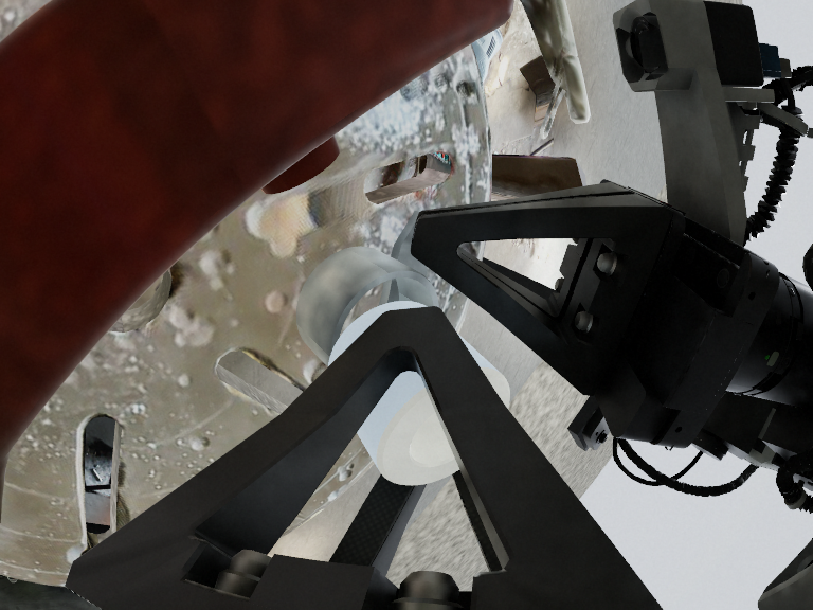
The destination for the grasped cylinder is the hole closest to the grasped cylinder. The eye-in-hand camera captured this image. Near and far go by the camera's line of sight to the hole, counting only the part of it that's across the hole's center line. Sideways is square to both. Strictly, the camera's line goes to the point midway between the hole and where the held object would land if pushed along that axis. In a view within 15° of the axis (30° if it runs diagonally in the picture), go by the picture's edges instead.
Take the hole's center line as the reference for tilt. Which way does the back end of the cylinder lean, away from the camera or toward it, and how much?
Toward the camera, 6 degrees.
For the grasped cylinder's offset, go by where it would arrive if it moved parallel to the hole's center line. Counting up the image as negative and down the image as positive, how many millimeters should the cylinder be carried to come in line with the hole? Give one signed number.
-5.4 mm
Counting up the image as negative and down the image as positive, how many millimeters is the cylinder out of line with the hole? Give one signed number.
+5.4 mm
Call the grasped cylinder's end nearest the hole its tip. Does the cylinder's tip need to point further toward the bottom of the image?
Yes
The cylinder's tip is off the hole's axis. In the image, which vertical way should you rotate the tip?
Down
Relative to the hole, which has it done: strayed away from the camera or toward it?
toward
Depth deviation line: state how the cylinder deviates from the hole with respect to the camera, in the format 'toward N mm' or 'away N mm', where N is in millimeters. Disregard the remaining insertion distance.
toward 5.9 mm
